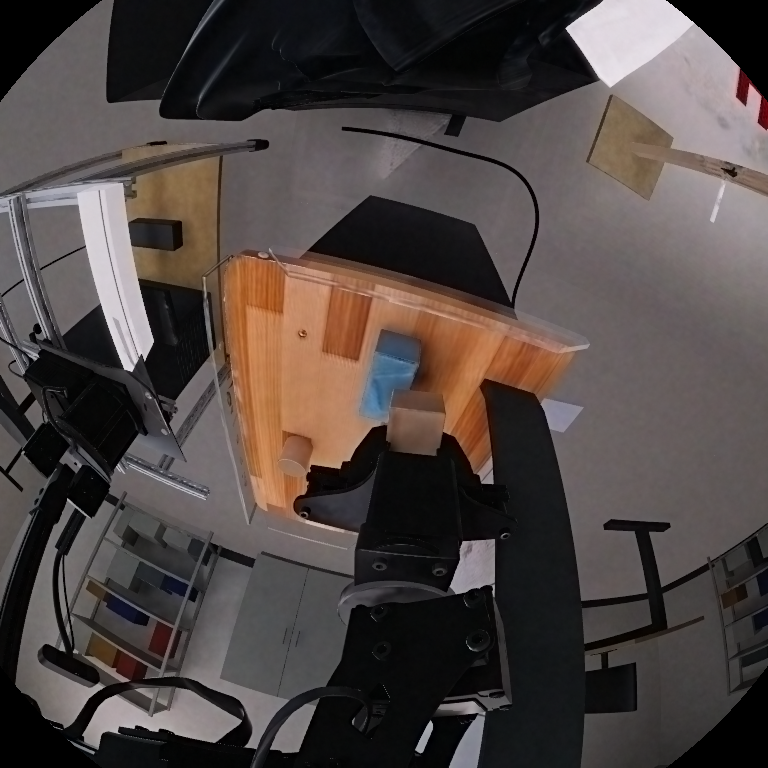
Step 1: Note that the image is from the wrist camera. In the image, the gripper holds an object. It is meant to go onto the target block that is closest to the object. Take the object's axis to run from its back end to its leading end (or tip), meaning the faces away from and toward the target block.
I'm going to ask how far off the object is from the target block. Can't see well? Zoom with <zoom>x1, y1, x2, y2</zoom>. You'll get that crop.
<zoom>320, 310, 510, 500</zoom>
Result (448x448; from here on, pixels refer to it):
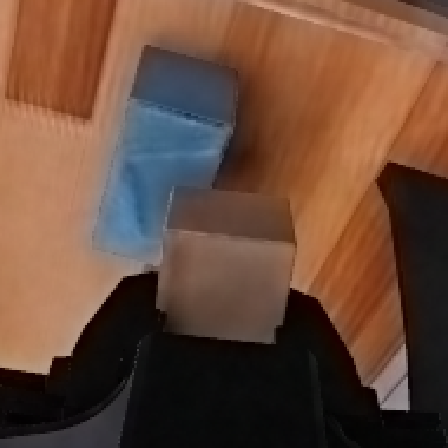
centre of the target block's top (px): (155, 194)
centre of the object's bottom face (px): (217, 297)
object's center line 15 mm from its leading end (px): (215, 325)
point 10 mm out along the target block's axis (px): (150, 219)
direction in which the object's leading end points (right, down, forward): [0.11, -0.33, 0.94]
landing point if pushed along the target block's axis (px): (224, 223)
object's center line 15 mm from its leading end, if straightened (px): (212, 342)

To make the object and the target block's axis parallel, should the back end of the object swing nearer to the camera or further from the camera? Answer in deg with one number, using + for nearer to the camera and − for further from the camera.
-22

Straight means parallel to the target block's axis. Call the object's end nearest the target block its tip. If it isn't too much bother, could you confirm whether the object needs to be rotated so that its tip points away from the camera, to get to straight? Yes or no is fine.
No

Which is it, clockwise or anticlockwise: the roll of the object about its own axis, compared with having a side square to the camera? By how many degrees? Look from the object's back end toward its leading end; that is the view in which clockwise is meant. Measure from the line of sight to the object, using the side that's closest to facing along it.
4° clockwise

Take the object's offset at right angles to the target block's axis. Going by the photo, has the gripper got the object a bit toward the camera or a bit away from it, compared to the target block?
A bit away from the camera, 8 mm.

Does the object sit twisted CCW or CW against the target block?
It sits twisted 11° CCW.

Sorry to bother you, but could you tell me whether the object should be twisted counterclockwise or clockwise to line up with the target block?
Clockwise
